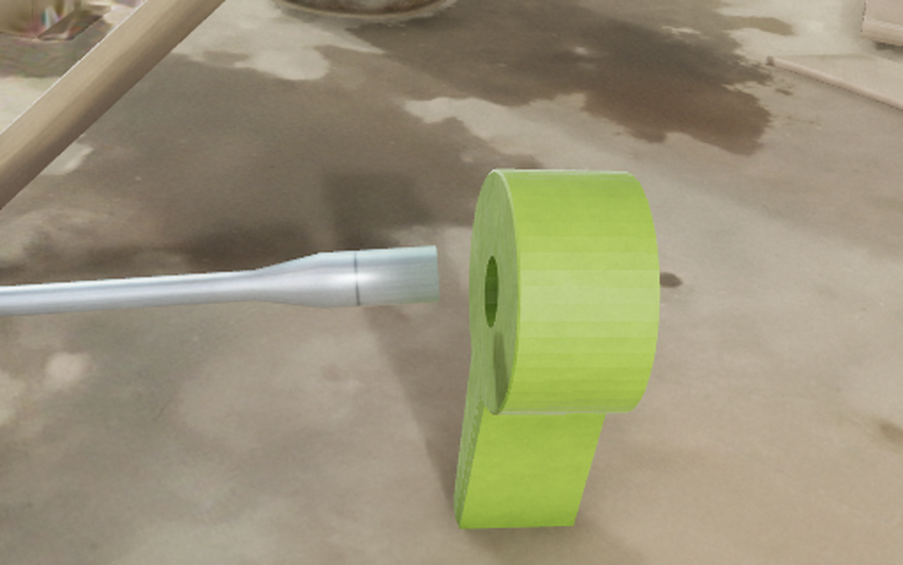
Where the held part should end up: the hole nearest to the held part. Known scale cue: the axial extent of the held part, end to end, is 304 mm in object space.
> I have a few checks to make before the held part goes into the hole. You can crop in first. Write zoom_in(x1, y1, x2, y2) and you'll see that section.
zoom_in(230, 80, 590, 440)
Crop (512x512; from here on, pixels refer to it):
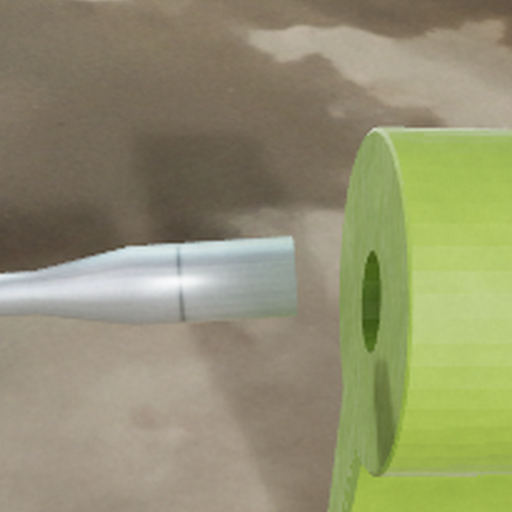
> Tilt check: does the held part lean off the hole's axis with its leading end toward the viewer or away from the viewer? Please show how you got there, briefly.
If it were straight, the held part would be seen about 80° from end-on
It's seen about 89° from end-on
Its rear end leans 89 - 80 = 9° away from the viewer, so its leading end points toward the viewer
Answer: toward
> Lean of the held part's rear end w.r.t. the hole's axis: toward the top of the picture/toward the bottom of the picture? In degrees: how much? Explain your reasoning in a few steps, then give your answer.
Leading end at [295, 276]
50 mm back along its center line: [24, 299]
If it were straight, that would be at [21, 274]
The difference has a component of 25.1 px toward the bottom of the picture
At about 5.52 px/mm, that's 25.1 / 5.52 = 4.5 mm
Its rear end leans asin(4.5 / 50) = 5° that way, so its leading end points toward the top of the picture
Answer: down, 5°
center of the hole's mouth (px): [371, 302]
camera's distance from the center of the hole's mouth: 37.0 cm
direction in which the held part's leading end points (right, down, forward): [1.00, -0.09, 0.02]
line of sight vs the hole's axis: 78°
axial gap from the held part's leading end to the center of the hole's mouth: 13.6 mm
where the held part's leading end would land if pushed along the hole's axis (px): [368, 276]
